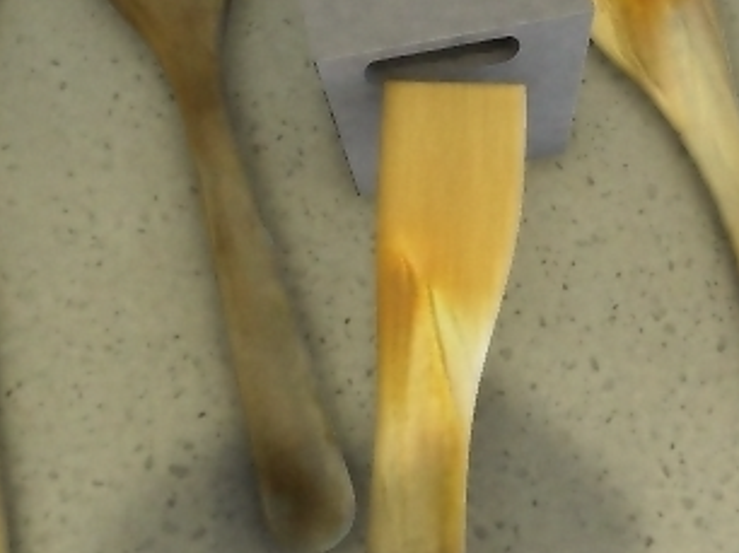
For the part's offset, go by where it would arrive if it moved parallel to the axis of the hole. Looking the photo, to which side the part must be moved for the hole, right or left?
Left

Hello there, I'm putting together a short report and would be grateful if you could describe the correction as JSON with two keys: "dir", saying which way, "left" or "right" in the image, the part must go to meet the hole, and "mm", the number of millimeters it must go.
{"dir": "left", "mm": 1.7}

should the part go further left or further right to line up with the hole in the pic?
further left

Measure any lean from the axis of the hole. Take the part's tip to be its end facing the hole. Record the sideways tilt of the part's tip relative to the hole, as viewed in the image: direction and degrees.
Right, 14°

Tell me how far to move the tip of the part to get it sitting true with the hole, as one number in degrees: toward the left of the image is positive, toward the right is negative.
14°

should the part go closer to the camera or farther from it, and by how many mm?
closer to the camera, 2.6 mm

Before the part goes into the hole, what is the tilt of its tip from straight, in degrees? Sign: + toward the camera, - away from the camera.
-3°
